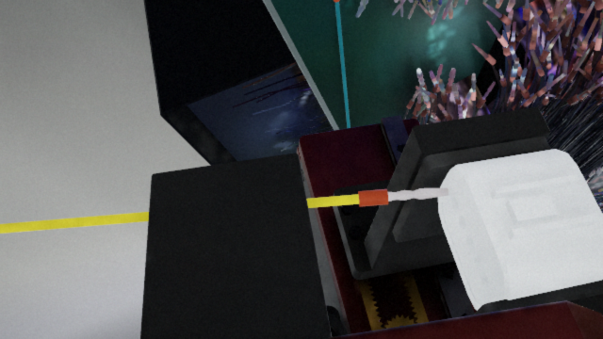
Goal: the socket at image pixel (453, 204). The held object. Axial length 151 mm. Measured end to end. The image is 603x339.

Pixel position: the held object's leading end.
(447, 191)
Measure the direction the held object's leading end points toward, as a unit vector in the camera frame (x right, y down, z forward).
[1.00, -0.08, -0.03]
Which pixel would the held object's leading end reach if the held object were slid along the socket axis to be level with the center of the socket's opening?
(454, 190)
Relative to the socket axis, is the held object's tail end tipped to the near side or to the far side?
Far side
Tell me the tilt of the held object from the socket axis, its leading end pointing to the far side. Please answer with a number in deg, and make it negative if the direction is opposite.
-12
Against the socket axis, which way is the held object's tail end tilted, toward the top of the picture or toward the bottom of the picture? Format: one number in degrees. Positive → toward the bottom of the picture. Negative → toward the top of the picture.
-5
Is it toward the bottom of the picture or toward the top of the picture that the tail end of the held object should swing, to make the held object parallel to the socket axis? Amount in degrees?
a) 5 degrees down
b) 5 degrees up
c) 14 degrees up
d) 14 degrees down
a
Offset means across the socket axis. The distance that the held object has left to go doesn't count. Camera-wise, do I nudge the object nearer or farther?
farther
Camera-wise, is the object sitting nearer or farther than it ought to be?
nearer
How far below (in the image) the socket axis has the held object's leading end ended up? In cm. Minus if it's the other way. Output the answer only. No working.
-0.3
